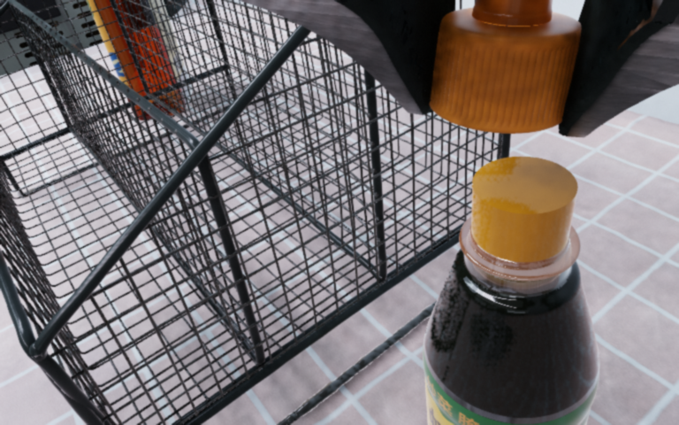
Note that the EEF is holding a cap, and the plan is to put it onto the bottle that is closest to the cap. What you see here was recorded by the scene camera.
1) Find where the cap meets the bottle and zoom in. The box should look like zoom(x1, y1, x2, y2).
zoom(369, 0, 679, 310)
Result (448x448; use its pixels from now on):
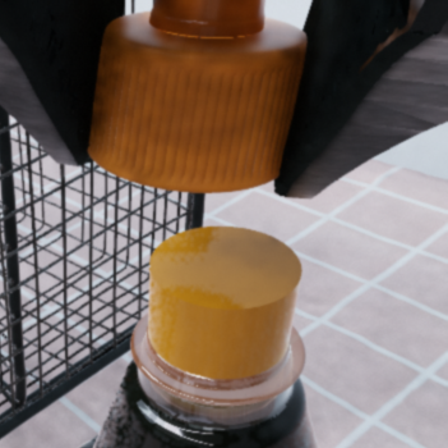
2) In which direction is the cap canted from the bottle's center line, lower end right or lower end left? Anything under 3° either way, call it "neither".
Left
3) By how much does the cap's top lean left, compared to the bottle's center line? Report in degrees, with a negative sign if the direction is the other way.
-6
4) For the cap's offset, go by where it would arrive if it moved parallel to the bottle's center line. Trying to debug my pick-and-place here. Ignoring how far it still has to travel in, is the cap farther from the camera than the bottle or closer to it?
Farther
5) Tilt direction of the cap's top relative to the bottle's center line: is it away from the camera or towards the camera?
Away
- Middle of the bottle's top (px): (223,264)
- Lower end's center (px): (183,154)
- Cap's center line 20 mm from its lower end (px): (204,27)
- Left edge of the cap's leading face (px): (87,144)
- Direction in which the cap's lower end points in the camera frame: [0.01, 0.84, 0.54]
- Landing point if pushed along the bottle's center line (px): (178,256)
